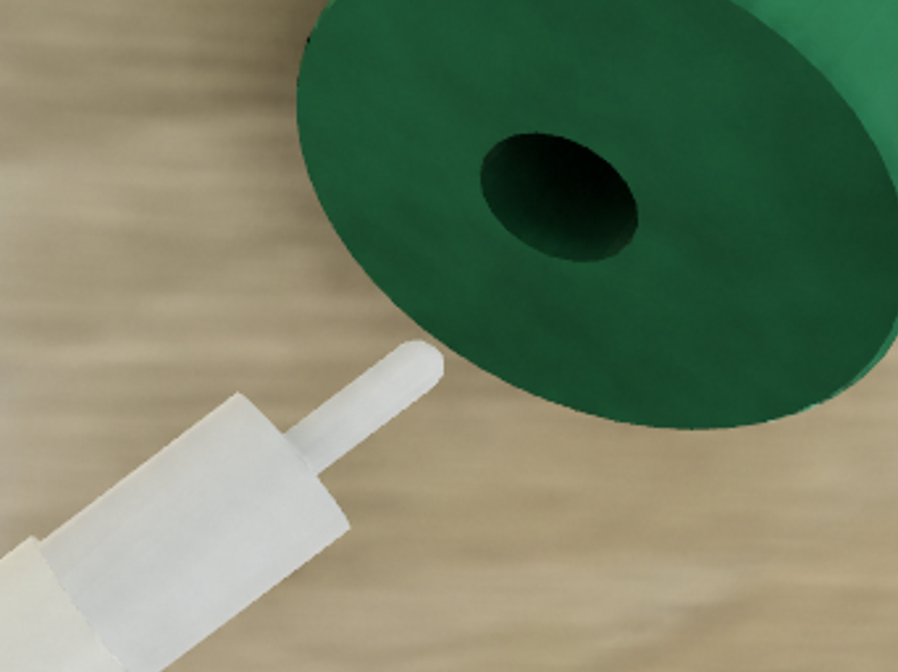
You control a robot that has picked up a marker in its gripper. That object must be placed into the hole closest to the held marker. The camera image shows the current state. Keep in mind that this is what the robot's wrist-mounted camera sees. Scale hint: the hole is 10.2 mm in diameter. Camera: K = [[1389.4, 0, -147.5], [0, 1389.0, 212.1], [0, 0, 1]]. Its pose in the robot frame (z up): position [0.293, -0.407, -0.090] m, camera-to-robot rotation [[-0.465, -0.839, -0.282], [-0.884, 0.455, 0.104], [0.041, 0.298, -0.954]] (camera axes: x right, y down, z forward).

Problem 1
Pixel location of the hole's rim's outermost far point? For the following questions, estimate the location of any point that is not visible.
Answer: [519, 240]

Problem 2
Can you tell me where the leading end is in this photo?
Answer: [437, 349]

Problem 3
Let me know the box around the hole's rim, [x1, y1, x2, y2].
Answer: [480, 132, 637, 261]

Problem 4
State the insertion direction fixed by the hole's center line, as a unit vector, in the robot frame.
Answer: [0.03, -0.83, -0.55]

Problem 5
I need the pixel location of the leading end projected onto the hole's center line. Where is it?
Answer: [402, 376]

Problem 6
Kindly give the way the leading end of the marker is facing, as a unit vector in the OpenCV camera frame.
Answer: [0.79, -0.61, -0.04]

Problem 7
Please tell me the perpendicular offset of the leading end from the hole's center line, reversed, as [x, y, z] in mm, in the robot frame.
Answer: [-2.3, 1.8, -2.8]

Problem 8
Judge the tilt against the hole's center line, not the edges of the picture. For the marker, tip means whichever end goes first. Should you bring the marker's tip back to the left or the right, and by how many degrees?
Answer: The left, 11.4°

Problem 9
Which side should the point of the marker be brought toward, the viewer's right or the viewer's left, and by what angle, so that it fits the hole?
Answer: The viewer's left, 11.4°

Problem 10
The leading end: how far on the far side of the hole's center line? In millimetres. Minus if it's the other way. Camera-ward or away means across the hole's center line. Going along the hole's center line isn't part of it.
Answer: -4.1

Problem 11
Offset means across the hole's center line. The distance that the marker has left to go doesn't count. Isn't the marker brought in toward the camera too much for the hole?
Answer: Yes

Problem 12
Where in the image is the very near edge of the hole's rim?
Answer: [595, 152]

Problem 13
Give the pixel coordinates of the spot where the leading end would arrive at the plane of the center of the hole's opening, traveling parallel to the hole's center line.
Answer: [593, 167]

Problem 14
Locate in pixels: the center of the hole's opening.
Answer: [555, 198]

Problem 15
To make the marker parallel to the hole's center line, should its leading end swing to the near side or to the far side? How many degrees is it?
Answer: 25.2° to the far side

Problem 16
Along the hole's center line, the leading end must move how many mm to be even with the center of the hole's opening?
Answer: 18.9 mm

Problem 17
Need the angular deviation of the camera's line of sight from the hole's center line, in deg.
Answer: 45.1
